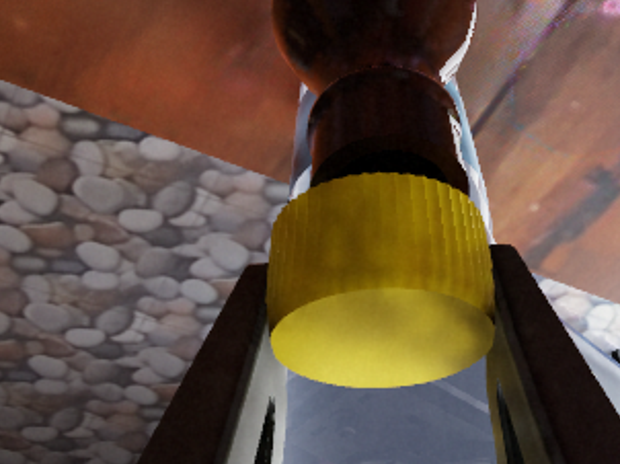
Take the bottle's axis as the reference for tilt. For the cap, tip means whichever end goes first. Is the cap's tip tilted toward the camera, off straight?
Yes.
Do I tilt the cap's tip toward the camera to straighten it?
No.
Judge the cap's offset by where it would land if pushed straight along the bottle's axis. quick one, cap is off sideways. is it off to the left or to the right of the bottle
to the left
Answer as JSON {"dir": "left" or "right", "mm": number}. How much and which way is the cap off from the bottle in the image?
{"dir": "left", "mm": 2.1}
